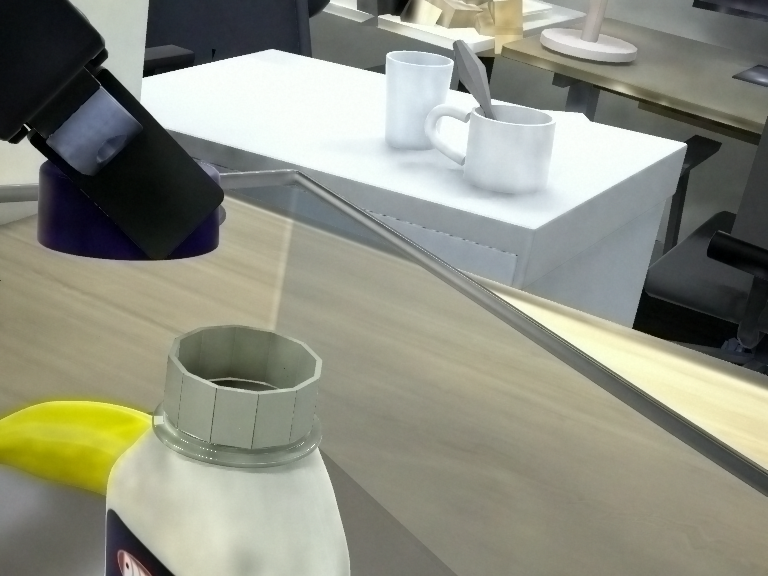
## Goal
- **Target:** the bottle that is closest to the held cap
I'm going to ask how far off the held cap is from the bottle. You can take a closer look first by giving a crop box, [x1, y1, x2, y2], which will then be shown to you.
[0, 70, 470, 540]
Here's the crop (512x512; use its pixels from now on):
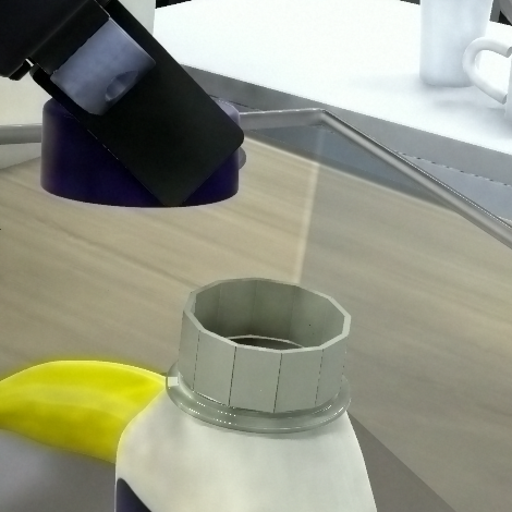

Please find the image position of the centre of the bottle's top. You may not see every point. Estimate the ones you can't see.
(268, 312)

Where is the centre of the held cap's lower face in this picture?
(140, 186)

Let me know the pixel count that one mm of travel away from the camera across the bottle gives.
2.0

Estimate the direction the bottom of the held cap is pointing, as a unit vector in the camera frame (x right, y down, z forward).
[-0.08, 0.97, 0.24]

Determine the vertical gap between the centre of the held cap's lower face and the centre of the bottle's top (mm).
22.0

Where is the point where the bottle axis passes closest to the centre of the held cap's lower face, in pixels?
(280, 219)

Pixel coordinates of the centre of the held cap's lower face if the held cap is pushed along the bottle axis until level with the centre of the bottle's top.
(132, 280)

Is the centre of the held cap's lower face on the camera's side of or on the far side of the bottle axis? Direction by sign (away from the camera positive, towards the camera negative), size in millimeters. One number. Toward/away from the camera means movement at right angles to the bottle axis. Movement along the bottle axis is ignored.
9.6

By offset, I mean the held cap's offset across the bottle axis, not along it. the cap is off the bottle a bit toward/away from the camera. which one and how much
away, 9.6 mm

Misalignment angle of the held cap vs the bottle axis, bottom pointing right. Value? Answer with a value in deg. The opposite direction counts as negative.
3

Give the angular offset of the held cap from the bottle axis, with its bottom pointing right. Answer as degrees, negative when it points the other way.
3

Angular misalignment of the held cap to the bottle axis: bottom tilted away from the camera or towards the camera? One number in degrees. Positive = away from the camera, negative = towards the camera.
-9

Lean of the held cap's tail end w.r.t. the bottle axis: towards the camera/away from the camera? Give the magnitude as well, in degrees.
9 deg away
